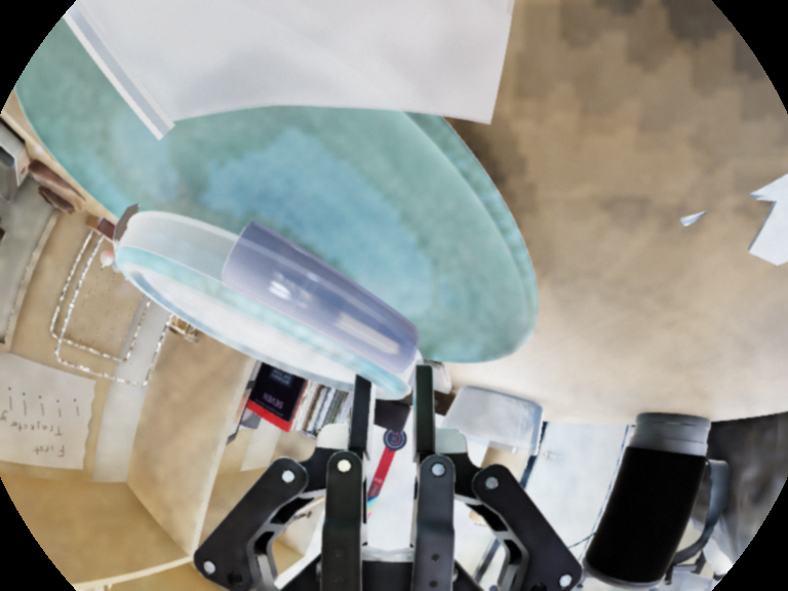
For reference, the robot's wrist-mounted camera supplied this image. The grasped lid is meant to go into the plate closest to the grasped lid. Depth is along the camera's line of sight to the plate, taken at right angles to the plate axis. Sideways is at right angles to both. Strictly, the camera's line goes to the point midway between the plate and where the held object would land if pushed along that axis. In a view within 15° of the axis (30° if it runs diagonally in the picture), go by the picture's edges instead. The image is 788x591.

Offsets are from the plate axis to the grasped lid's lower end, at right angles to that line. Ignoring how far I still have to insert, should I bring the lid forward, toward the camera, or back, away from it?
I should bring it forward.

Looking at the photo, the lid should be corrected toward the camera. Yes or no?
Yes

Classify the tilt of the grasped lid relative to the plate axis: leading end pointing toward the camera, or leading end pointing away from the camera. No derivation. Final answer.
away

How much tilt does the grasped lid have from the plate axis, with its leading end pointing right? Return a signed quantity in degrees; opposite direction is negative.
1

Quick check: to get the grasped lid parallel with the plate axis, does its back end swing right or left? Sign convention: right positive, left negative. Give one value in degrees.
1

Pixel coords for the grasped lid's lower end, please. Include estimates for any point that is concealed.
(266, 308)

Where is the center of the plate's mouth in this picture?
(229, 259)

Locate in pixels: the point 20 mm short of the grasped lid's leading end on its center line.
(251, 343)

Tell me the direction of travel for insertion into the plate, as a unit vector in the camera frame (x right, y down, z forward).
[0.35, -0.89, 0.29]

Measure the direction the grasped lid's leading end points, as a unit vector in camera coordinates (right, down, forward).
[0.28, -0.86, 0.42]

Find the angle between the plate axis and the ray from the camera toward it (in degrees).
80°

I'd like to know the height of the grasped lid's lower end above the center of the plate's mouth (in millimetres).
12.2 mm

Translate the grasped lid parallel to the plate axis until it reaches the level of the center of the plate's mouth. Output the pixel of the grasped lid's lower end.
(276, 288)

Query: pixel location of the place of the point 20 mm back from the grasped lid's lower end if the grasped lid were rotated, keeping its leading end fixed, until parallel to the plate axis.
(251, 343)

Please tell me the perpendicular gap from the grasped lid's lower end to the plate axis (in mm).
30.3 mm

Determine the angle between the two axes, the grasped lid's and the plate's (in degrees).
8°
